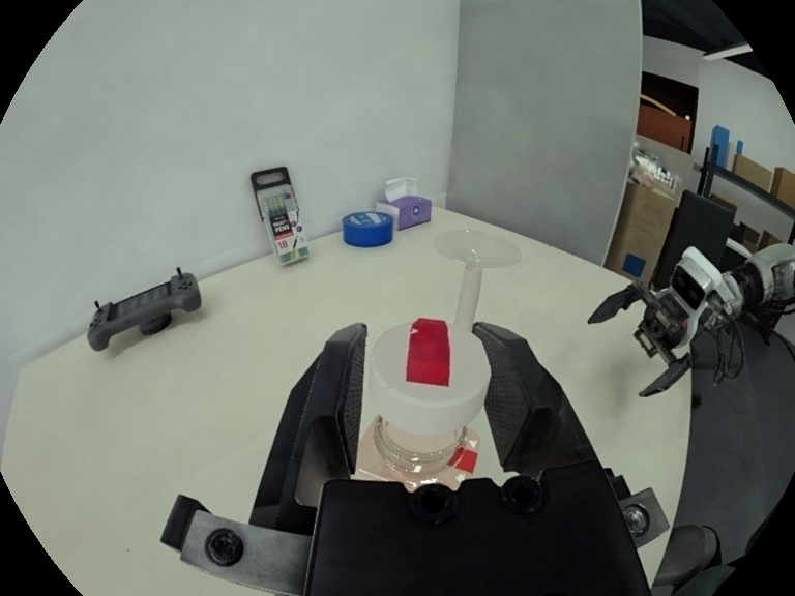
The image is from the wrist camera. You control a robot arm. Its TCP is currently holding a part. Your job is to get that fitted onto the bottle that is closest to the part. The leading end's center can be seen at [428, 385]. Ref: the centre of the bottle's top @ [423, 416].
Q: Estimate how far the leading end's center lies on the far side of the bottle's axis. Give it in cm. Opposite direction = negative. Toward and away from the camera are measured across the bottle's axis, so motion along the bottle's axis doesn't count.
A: -0.17
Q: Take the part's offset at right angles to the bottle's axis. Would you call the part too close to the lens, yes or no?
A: Yes
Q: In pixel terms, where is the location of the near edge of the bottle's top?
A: [417, 455]
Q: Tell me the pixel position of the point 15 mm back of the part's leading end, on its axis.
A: [432, 354]
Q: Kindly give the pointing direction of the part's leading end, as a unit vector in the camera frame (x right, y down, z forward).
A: [-0.02, 0.83, 0.56]
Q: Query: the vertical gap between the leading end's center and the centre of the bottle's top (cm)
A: 2.20 cm
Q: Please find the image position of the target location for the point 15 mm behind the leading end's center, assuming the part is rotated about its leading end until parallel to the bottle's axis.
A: [432, 353]
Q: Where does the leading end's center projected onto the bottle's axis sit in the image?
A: [429, 381]
